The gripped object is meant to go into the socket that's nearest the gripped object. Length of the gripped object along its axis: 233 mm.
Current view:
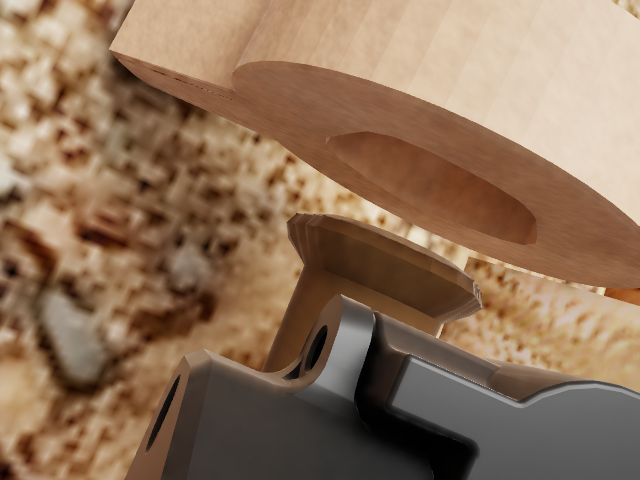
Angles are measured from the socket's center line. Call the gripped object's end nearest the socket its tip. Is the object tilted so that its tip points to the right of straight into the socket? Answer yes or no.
no

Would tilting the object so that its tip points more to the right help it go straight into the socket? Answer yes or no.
yes

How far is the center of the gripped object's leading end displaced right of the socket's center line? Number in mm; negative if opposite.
-2.6

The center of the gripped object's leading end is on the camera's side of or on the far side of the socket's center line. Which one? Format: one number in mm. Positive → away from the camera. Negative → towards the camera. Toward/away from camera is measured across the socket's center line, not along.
7.1

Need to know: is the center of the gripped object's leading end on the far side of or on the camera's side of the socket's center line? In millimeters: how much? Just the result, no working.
7.1 mm to the far side

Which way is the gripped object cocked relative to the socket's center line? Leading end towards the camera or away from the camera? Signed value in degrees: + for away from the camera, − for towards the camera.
-0.9
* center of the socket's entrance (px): (432, 189)
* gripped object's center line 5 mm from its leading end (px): (388, 258)
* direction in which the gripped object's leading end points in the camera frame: [0.40, -0.91, 0.10]
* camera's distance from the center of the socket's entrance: 18.1 cm
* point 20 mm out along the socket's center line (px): (396, 264)
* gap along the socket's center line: 13.6 mm
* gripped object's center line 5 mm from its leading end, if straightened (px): (387, 257)
